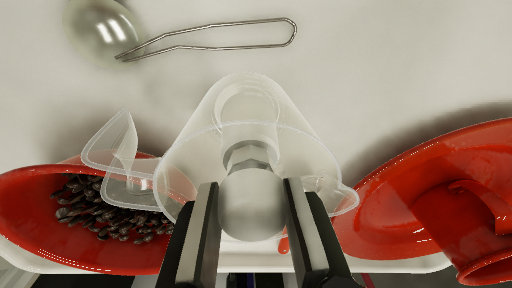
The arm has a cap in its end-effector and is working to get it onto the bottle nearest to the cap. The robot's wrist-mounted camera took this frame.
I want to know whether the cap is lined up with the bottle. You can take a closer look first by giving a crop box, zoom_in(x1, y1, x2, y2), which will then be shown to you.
zoom_in(180, 150, 310, 280)
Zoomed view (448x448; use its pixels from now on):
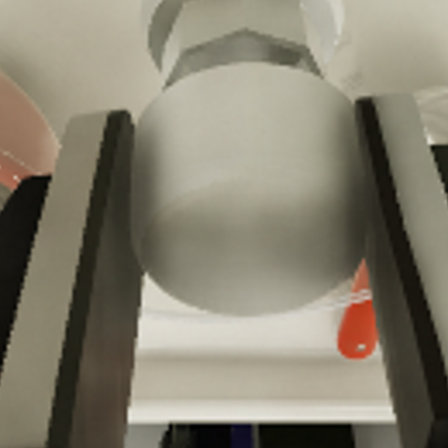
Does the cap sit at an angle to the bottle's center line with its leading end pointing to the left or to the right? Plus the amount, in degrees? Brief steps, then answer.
Leading end at (249, 154)
10 mm back along its center line: (252, 216)
If it were straight, that would be at (253, 220)
The difference has a component of 0.9 px to the left
At about 8.11 px/mm, that's 0.9 / 8.11 = 0.1 mm
Its back end leans asin(0.1 / 10) = 1° that way, so its leading end points to the right
=> Right, 1°
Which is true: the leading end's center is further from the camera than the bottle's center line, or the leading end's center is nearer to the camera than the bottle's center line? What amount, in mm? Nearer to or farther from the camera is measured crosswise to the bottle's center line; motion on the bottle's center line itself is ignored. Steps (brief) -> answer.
Leading end at (249, 154), bottle at (245, 92)
Gap along the axis ≈ 14.2 mm
Pushed straight on, it lands at (246, 78)
Its miss has a component of 13.7 px nearer to the camera
Scale that way ≈ 4.52 px/mm
Offset = 13.7 / 4.52 = 3.0 mm
=> Nearer, 3.0 mm
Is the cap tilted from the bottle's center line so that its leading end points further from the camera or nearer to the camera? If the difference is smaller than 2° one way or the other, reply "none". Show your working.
If it were straight, the cap would be seen about 52° from end-on
It's seen about 48° from end-on
Its back end leans 52 - 48 = 4° nearer to the camera, so its leading end points further from the camera
=> Further
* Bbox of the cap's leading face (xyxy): [130, 63, 367, 228]
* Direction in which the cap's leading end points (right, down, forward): [-0.04, -0.54, 0.84]
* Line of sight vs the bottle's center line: 47°
